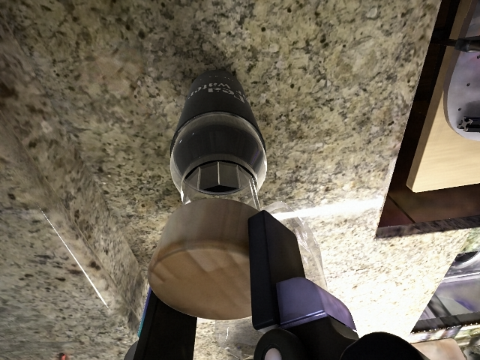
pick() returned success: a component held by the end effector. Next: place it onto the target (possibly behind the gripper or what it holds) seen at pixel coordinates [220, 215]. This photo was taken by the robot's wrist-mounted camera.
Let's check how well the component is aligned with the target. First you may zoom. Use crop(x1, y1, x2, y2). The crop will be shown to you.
crop(80, 110, 320, 350)
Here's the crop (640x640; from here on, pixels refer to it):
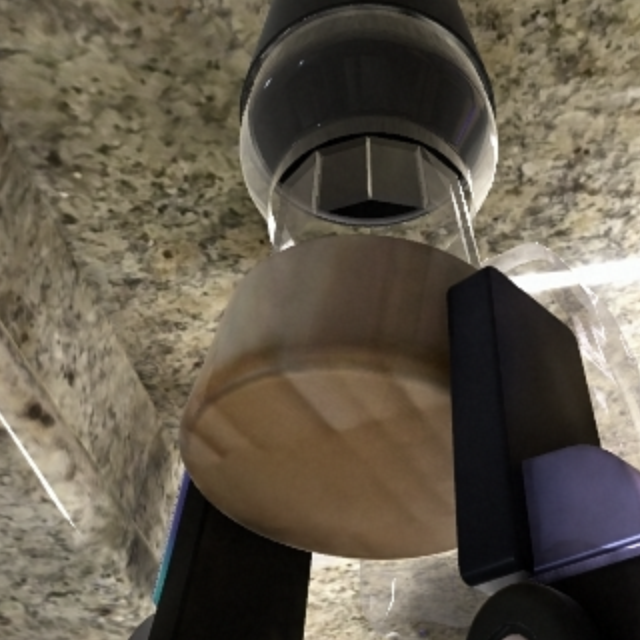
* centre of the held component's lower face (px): (375,346)
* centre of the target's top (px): (375,280)
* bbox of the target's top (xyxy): [265, 192, 481, 354]
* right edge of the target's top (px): (482,276)
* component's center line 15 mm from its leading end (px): (363,426)
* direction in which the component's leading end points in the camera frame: [0.06, -0.58, 0.81]
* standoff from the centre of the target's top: 23.1 mm
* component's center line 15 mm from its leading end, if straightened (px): (377,424)
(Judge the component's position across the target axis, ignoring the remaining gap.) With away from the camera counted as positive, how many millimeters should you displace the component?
6.2 mm
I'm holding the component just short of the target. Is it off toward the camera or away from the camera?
It's off toward the camera.
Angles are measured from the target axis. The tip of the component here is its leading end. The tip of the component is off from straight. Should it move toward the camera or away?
away
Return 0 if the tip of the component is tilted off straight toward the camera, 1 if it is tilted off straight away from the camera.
0
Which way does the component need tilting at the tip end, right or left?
Left
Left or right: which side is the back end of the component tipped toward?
Left
